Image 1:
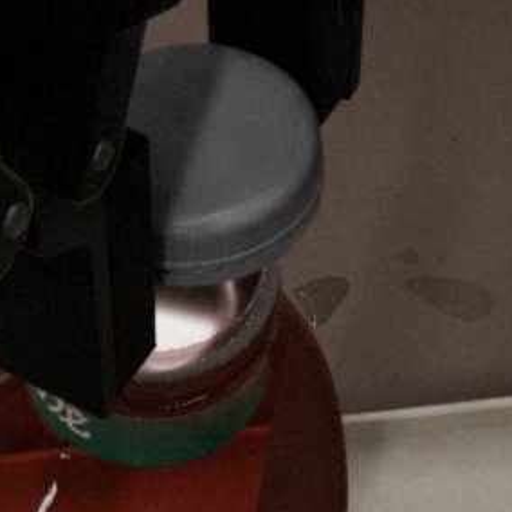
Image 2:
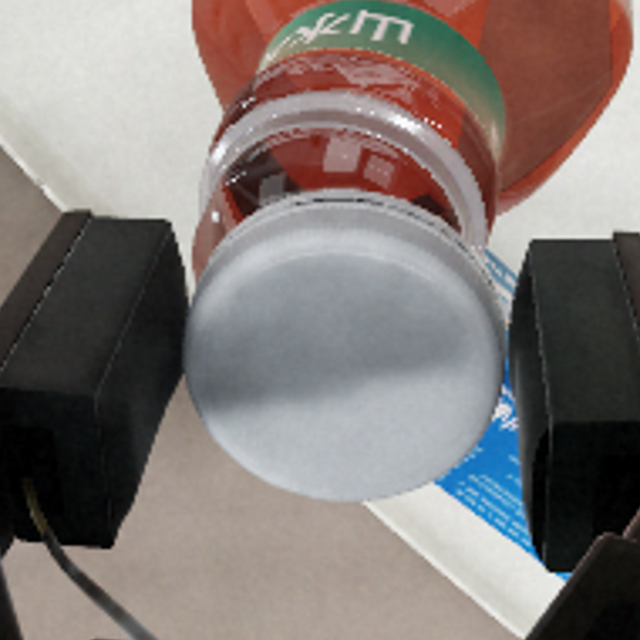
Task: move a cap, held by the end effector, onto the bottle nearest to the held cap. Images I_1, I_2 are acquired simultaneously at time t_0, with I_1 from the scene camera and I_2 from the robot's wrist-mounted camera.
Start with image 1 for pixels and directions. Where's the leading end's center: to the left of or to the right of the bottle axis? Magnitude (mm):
5.3 mm right
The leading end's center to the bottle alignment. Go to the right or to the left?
Left
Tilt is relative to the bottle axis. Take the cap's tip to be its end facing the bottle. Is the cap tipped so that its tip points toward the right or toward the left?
Its tip points toward the right.
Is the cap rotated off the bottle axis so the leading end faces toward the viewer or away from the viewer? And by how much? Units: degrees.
10° toward
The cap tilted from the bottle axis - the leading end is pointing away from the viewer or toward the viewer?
Toward
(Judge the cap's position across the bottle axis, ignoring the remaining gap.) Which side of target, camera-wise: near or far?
Far.
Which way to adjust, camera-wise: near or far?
Near.
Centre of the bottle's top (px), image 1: (153, 217)
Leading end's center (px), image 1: (190, 184)
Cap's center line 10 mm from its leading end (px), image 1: (188, 139)
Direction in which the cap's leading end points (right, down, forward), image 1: [0.11, 0.59, 0.80]
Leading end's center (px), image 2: (347, 333)
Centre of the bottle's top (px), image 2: (320, 279)
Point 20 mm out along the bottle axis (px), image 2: (288, 371)
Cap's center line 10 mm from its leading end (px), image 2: (341, 370)
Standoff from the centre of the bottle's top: 6.7 mm
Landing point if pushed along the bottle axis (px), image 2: (356, 303)
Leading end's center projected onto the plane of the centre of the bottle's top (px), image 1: (189, 206)
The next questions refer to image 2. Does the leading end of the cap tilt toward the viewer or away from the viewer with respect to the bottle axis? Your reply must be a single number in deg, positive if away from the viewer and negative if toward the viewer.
11
